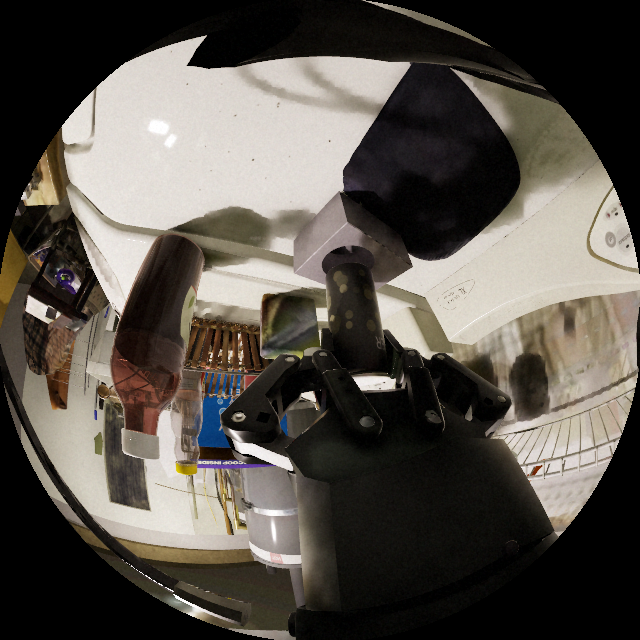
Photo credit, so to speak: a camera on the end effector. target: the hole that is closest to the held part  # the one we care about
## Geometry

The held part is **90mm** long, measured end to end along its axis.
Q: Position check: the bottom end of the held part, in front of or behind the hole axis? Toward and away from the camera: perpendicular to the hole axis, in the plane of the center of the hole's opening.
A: Behind
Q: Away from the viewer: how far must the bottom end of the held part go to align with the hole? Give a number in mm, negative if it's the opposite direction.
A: -6.9
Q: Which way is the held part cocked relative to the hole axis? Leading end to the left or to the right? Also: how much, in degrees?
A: Right, 0.8°
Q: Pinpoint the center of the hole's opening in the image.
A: (348, 264)
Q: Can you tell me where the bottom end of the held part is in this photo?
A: (348, 275)
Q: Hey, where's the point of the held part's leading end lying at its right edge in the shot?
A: (371, 272)
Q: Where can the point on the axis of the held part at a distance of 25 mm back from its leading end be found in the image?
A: (352, 301)
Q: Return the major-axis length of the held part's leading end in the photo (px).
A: 46 px
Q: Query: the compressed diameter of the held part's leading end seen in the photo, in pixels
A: 27 px
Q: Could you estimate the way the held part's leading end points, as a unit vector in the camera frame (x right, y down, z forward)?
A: [-0.07, -0.91, 0.41]
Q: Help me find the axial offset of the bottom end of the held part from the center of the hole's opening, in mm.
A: 7.1 mm
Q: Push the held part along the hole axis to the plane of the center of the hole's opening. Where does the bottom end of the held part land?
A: (347, 269)
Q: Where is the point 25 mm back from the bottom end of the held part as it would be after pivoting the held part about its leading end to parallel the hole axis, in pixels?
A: (352, 300)
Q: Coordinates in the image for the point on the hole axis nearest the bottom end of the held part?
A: (349, 270)
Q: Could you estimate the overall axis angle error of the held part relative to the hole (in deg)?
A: 1.4°
